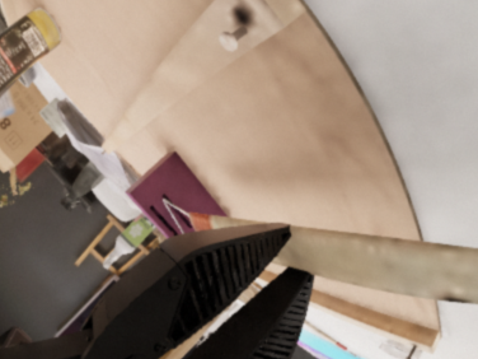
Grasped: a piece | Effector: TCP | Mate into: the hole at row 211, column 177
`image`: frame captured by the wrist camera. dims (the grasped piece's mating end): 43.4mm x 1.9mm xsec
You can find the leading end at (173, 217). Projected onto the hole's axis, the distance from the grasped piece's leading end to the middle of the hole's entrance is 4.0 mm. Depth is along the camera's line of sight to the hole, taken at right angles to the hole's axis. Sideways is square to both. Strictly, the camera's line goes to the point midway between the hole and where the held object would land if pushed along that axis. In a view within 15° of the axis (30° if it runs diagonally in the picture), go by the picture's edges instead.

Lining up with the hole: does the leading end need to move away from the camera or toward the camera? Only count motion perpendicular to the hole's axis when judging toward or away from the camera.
away
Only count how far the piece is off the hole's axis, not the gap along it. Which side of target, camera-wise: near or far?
Near.
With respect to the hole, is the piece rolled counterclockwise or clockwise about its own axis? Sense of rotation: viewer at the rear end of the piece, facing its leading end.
clockwise
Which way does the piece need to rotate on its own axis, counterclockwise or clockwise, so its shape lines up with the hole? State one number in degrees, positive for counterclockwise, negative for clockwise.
11
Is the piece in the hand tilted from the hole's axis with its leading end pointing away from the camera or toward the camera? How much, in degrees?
away, 2°
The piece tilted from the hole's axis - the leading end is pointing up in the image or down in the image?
down
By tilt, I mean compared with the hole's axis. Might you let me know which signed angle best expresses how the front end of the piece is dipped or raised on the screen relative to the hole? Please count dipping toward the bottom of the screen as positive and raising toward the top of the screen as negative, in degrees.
+3°
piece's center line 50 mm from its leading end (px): (195, 223)
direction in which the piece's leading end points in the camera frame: [-0.41, 0.07, 0.91]
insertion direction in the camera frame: [-0.43, 0.01, 0.90]
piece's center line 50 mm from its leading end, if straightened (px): (196, 226)
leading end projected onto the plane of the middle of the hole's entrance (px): (172, 217)
